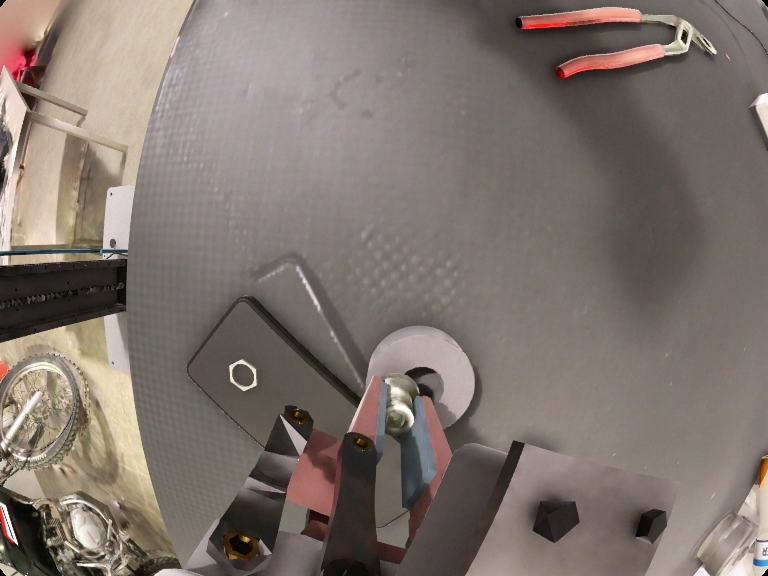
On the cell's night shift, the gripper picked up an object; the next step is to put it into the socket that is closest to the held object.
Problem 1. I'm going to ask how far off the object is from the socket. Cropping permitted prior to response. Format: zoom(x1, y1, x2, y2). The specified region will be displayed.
zoom(310, 340, 490, 520)
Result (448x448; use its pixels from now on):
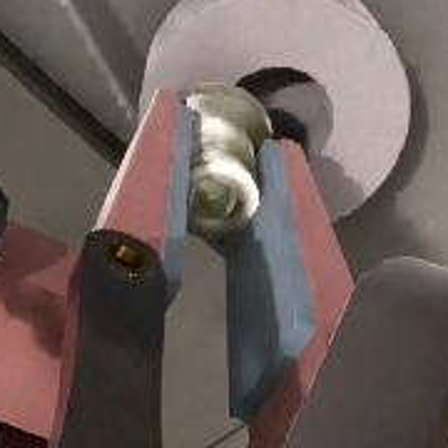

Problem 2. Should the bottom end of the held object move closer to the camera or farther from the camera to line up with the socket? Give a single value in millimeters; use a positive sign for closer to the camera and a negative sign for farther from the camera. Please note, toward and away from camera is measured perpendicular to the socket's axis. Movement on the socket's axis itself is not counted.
-2.5

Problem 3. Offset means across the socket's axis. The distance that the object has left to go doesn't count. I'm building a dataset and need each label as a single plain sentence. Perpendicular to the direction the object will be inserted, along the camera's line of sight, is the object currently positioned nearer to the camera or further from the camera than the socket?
It is positioned nearer to the camera.
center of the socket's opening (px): (276, 120)
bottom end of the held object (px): (212, 135)
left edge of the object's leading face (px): (153, 142)
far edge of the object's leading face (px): (219, 186)
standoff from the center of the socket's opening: 8.9 mm
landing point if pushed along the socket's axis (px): (211, 118)
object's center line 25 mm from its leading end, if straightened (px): (214, 192)
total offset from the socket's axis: 13.9 mm
